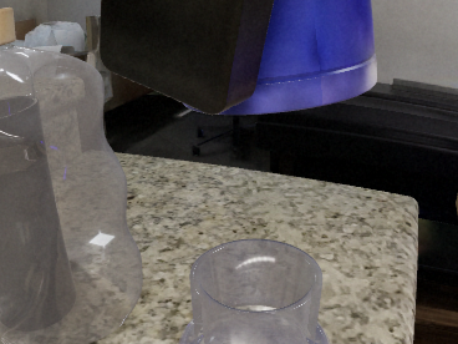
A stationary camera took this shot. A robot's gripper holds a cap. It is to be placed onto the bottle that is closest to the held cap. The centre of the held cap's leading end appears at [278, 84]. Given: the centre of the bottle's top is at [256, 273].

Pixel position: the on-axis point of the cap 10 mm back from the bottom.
[271, 23]
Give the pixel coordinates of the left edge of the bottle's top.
[189, 270]
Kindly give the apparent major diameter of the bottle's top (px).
134
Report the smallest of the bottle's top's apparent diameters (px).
79
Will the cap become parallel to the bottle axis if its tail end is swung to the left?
no
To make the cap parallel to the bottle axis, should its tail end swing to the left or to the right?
right
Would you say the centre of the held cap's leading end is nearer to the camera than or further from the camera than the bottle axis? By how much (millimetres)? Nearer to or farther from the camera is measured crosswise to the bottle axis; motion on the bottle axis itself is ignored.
1.9 mm further
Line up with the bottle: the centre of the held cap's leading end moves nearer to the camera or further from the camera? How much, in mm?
1.9 mm nearer
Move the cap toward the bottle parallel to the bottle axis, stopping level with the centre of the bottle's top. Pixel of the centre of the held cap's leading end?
[270, 268]
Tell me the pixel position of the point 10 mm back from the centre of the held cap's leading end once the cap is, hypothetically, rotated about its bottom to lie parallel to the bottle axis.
[281, 22]
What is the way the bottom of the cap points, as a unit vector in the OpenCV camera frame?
[0.12, 0.81, 0.57]
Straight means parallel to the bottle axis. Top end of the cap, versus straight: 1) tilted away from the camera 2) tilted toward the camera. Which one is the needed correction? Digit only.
1
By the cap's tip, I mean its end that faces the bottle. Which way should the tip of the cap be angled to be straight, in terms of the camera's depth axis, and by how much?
Toward the camera, 2°
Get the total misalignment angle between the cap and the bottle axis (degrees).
9
